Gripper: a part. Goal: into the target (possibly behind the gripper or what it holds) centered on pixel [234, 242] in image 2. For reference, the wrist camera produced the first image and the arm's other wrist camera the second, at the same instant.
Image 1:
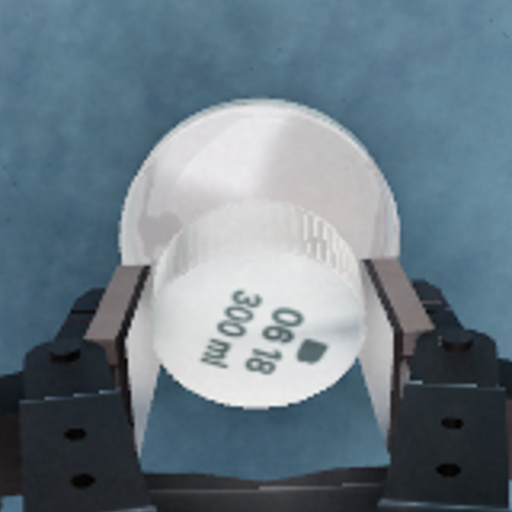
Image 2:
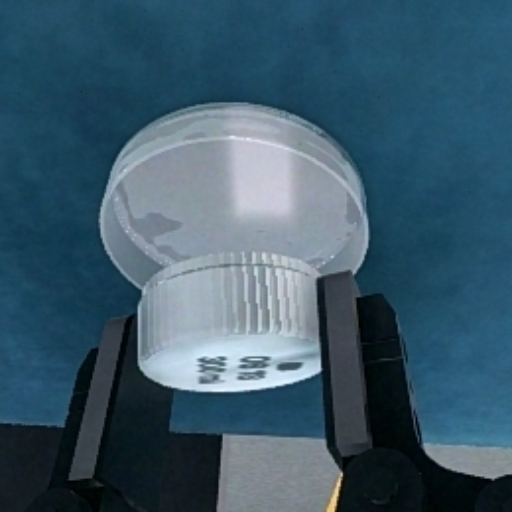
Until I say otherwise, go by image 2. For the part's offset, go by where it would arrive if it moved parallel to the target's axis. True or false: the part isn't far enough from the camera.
False
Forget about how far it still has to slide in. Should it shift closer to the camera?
Yes
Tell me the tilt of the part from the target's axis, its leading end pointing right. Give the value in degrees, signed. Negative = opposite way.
-7
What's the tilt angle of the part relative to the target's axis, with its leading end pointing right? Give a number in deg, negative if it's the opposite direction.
-7
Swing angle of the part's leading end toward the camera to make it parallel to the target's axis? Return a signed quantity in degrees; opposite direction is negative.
-14
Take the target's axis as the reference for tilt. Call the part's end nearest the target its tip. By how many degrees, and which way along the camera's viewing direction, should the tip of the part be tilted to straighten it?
14° away from the camera
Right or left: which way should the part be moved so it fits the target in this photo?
left
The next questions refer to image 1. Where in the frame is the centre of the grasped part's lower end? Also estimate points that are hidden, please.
(257, 280)
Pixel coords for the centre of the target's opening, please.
(259, 245)
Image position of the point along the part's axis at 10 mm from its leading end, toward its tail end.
(258, 311)
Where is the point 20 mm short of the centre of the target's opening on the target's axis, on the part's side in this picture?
(259, 281)
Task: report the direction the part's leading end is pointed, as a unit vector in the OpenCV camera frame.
[-0.02, -0.49, 0.87]
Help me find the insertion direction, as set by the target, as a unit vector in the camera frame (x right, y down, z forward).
[0.00, -0.23, 0.97]
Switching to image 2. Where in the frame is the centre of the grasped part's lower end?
(233, 290)
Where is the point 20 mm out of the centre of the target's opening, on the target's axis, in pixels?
(228, 315)
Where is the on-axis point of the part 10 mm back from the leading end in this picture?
(236, 334)
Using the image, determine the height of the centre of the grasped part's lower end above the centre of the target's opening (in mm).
11 mm
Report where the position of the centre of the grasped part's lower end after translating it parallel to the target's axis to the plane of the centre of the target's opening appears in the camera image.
(236, 252)
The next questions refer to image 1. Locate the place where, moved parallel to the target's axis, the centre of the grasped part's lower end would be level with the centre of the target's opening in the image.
(257, 260)
